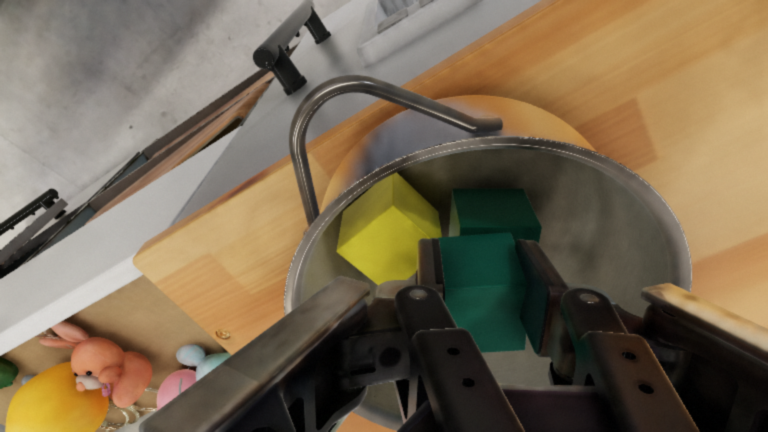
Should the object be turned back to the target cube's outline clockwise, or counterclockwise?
clockwise

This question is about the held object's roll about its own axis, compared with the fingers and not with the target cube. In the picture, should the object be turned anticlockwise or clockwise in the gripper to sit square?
clockwise

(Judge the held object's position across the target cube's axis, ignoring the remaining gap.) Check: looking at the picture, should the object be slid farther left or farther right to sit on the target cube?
Farther right

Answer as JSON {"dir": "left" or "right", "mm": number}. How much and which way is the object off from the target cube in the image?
{"dir": "left", "mm": 10}

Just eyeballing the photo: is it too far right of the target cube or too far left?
It's too far left.
